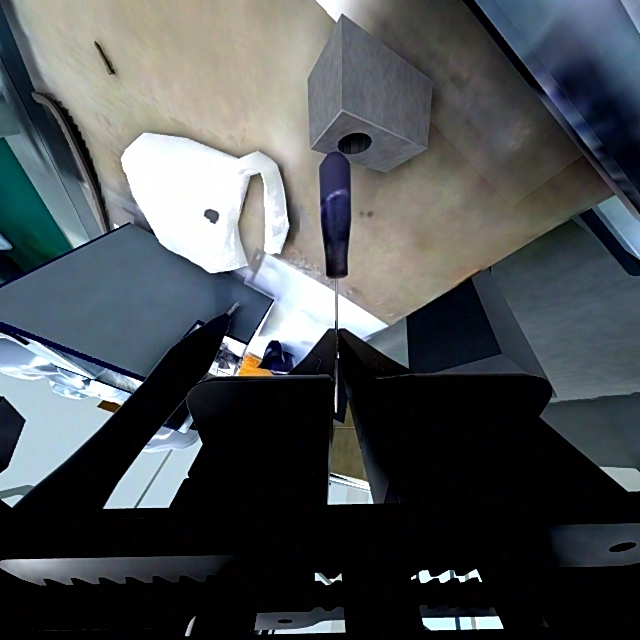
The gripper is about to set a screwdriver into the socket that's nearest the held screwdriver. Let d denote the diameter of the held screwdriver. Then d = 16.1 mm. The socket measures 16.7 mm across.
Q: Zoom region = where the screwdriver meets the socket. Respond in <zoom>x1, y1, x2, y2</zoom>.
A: <zoom>260, 90, 480, 310</zoom>
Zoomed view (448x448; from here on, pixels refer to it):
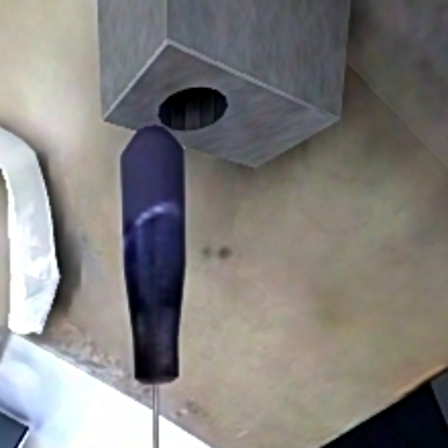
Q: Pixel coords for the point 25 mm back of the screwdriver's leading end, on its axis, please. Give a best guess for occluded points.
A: (153, 251)
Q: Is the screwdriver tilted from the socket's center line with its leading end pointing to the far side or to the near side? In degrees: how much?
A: 4° to the far side
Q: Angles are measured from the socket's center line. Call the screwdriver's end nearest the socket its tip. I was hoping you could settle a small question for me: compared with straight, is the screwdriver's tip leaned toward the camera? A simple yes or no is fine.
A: No
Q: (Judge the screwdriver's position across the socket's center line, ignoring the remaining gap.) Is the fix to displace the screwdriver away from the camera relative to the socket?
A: Yes
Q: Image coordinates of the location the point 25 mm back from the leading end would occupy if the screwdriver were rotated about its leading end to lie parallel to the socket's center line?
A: (153, 253)
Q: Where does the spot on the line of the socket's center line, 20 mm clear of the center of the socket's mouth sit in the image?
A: (191, 204)
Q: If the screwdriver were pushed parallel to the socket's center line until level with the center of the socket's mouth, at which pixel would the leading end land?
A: (151, 105)
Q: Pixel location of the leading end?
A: (152, 138)
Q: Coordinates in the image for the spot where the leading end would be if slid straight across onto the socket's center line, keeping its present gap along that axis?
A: (192, 142)
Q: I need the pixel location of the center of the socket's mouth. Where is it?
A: (192, 110)
